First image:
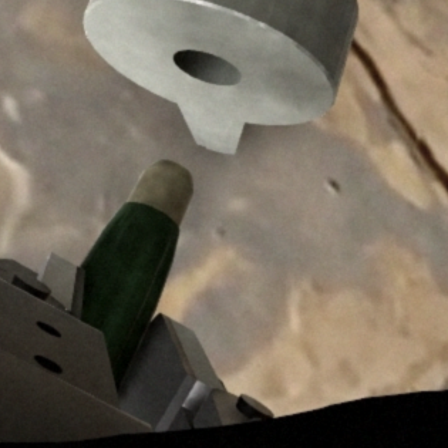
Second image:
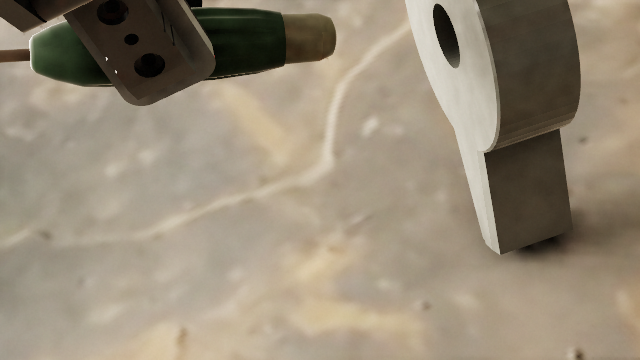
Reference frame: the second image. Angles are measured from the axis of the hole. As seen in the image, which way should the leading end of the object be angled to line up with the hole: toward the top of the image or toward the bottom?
top
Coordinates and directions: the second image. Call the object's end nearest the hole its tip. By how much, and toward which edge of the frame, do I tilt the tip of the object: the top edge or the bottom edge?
14° toward the top edge
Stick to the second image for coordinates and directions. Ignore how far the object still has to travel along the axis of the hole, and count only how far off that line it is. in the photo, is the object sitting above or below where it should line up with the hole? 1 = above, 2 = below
1
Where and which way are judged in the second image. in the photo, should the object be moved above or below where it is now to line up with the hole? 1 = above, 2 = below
2
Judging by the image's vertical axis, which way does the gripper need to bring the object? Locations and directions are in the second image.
Down
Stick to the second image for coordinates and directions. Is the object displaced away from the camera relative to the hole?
No
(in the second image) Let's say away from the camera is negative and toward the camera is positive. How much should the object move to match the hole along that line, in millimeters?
-5 mm
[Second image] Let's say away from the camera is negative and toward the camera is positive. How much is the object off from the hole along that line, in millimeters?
+5 mm
